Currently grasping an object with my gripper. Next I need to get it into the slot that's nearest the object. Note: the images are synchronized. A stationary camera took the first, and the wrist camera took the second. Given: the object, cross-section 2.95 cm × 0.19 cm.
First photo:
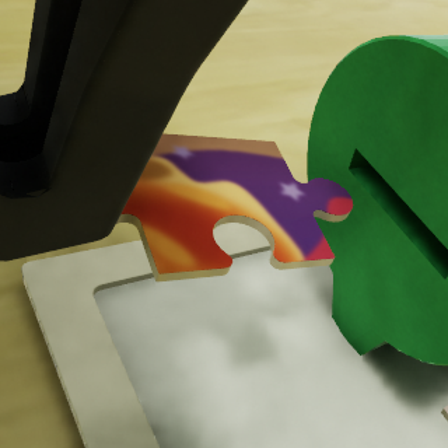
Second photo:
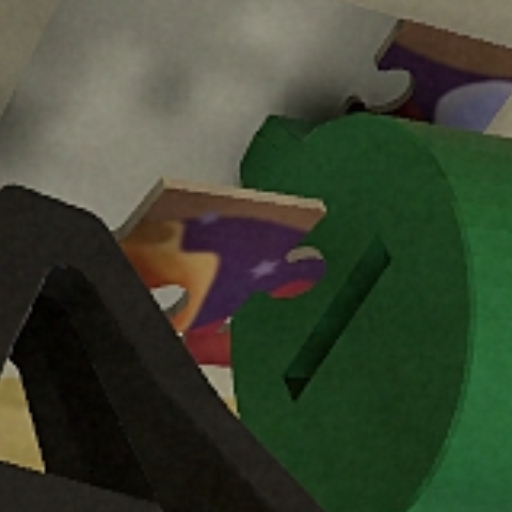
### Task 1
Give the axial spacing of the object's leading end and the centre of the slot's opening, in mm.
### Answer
6.6 mm

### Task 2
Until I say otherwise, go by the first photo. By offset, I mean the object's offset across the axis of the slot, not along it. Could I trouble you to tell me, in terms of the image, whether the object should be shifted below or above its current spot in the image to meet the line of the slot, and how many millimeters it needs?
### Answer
Below, 4.8 mm

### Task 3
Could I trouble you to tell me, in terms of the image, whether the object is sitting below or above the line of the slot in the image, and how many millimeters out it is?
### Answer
Above, 4.8 mm

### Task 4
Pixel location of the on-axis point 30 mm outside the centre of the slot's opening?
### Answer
(262, 249)

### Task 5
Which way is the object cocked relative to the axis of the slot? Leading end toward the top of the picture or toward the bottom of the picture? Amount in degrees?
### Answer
Down, 11 degrees

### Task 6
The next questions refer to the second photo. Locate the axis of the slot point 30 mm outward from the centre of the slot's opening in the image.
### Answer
(164, 306)

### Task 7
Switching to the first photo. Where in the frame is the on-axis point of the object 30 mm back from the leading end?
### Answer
(195, 200)

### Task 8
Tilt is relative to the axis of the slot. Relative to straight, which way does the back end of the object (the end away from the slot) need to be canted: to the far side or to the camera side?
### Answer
Far side

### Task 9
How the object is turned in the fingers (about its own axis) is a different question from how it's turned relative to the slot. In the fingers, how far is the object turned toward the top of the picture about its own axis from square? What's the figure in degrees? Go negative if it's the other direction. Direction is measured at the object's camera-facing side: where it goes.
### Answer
0

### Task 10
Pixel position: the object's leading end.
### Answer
(348, 199)

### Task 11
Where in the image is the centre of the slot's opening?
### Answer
(398, 211)

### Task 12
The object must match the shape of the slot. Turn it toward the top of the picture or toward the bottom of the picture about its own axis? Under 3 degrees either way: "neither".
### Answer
Up

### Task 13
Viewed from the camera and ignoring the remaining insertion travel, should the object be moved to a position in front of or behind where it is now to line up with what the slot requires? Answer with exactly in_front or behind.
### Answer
in_front

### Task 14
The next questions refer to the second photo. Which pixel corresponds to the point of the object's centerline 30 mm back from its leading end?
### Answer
(162, 259)

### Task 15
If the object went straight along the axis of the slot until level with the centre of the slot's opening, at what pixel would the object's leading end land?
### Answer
(352, 278)

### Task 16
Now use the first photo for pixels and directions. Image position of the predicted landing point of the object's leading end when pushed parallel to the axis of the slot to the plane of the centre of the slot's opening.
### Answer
(374, 193)

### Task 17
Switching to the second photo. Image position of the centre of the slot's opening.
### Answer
(334, 320)

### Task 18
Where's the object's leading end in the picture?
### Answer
(317, 275)

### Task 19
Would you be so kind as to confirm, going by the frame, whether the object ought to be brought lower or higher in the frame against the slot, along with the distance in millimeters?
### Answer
Lower, 6.7 mm

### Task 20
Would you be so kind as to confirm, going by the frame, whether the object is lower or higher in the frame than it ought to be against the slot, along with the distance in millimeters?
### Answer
Higher, 6.7 mm

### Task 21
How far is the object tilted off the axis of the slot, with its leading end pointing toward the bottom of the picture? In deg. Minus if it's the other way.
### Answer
0
